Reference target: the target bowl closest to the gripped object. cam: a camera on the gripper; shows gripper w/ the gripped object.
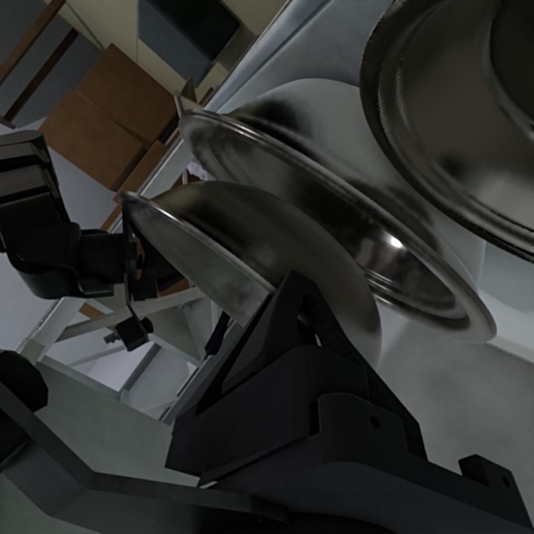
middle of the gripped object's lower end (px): (294, 248)
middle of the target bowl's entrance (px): (320, 239)
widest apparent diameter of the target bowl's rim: 339 px
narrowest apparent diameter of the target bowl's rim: 63 px
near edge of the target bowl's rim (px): (351, 206)
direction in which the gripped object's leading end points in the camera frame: [0.62, -0.75, 0.24]
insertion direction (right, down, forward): [0.59, -0.80, 0.03]
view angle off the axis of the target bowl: 80°
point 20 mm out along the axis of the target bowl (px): (304, 261)
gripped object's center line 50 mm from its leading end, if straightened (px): (253, 304)
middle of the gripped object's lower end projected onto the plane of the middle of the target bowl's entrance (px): (308, 229)
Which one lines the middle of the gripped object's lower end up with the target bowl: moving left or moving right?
right
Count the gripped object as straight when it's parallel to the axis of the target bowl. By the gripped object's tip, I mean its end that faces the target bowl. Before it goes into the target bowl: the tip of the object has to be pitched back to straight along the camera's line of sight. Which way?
Toward the lens
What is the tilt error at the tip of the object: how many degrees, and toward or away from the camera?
12° away from the camera
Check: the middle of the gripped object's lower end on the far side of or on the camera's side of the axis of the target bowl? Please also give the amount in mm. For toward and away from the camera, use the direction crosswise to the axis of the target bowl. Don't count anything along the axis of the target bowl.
Hard to tell from this view: somewhere between 15.0 mm to the camera's side and 3.0 mm to the far side. I'd look again from closer, or from another side.
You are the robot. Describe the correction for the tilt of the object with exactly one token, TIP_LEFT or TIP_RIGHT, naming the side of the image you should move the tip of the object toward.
TIP_LEFT
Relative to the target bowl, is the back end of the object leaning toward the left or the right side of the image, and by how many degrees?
Toward the left side, 2 degrees
